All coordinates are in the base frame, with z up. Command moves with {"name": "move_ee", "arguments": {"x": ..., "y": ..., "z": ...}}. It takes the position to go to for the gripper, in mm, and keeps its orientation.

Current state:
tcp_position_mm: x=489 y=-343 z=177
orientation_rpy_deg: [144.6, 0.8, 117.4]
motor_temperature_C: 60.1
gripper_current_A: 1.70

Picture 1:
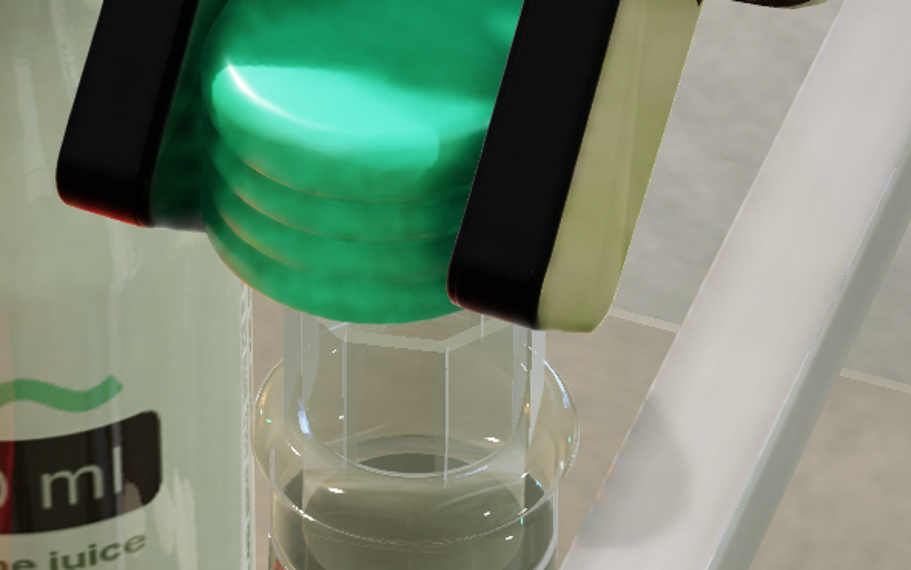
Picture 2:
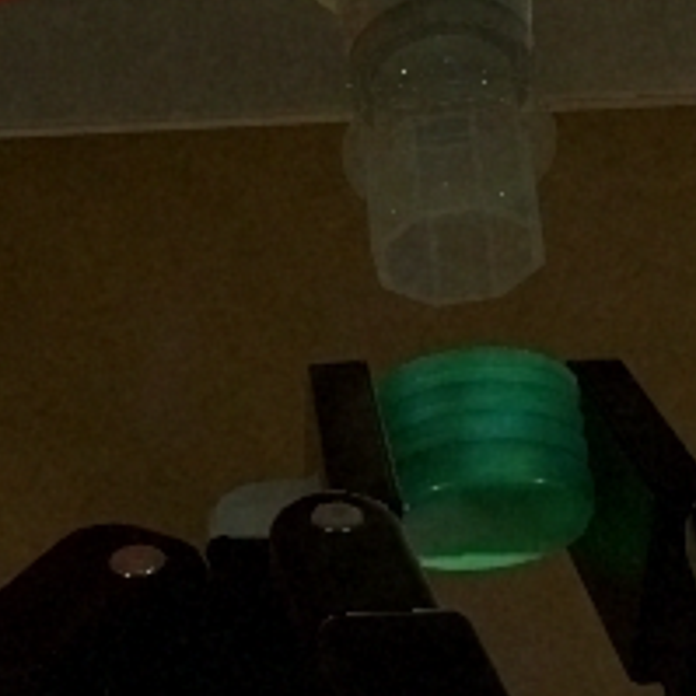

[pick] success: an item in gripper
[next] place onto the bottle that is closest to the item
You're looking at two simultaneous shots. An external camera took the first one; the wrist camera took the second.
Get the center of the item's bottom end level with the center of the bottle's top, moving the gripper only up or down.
{"name": "move_ee", "arguments": {"x": 489, "y": -343, "z": 164}}
